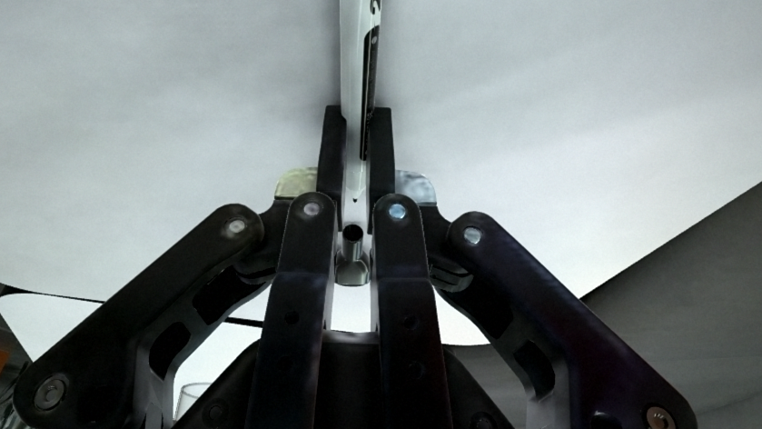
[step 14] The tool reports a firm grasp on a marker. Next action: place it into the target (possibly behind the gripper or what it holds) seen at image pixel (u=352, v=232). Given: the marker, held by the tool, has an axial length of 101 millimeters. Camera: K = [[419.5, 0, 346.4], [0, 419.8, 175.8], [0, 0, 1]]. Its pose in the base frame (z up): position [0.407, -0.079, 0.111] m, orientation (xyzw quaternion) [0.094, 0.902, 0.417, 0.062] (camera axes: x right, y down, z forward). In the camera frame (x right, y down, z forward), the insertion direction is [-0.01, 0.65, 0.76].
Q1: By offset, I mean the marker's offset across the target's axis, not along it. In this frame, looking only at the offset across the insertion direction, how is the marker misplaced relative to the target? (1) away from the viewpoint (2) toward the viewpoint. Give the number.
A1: 2
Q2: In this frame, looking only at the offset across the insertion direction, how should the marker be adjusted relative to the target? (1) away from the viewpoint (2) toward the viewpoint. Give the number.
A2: 1
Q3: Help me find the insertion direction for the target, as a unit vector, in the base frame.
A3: [0.23, 0.97, 0.01]
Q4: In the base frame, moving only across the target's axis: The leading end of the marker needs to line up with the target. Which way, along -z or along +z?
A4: -z
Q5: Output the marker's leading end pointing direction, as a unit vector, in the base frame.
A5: [0.22, 0.97, -0.01]
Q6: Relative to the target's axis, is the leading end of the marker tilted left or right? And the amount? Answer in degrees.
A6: right, 0.7°
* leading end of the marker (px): (355, 203)
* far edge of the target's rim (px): (353, 224)
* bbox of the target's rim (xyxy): [343, 224, 362, 240]
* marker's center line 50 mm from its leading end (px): (357, 111)
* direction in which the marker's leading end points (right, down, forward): [0.00, 0.64, 0.77]
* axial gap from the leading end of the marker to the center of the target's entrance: 25.2 mm
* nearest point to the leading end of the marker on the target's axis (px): (354, 199)
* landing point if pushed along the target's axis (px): (353, 236)
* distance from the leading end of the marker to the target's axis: 1.9 mm
